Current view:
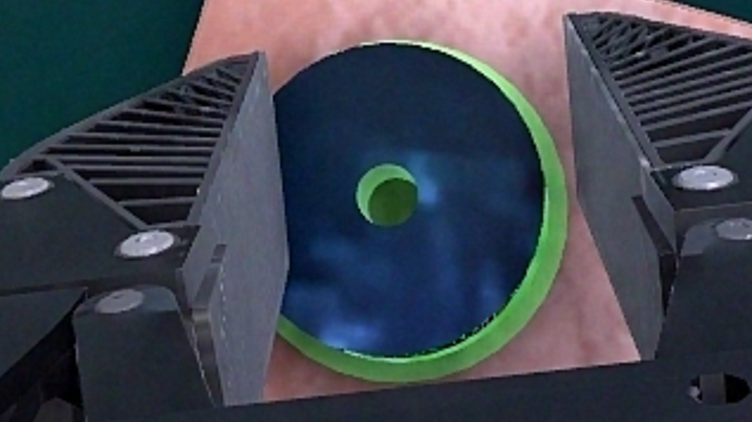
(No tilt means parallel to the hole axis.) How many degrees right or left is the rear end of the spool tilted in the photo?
7.3° left.
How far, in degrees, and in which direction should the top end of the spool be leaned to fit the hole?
7.3° to the right
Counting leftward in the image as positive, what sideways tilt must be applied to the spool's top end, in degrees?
-7.3°
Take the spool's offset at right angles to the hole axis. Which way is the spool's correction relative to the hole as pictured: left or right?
Right
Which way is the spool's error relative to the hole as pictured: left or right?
Left
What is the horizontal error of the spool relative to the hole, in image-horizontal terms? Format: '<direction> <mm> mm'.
left 1 mm
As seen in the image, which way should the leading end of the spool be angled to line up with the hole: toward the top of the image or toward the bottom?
top
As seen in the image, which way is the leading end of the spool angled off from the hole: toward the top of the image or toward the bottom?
bottom
